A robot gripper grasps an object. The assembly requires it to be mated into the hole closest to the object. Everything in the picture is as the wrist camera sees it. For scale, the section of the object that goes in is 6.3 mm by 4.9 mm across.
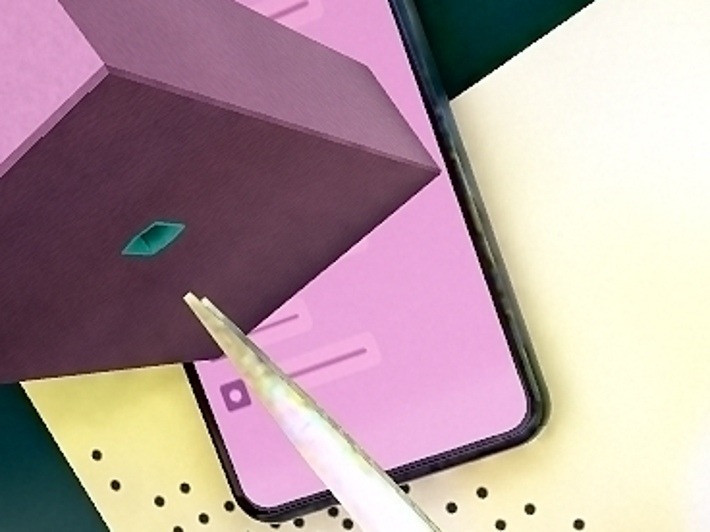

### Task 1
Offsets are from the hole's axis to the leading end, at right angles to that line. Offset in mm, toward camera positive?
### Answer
6.3 mm
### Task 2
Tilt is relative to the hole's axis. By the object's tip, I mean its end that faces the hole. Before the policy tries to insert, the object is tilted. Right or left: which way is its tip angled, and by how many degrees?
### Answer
Left, 5 degrees
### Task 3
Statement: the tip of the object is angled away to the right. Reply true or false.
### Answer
false
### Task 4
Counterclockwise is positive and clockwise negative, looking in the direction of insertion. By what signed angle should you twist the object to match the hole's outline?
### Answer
+12°
